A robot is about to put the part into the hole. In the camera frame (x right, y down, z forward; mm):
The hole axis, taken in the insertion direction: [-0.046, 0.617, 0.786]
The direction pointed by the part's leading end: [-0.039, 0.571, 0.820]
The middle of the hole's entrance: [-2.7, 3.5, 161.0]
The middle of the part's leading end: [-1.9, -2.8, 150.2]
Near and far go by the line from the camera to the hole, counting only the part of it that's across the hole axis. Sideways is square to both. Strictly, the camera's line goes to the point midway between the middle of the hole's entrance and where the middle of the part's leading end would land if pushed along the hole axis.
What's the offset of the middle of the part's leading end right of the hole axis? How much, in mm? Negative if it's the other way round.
0
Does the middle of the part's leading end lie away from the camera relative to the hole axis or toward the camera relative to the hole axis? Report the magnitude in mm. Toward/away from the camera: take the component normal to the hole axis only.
2 mm toward
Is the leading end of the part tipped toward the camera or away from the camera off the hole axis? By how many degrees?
3° away
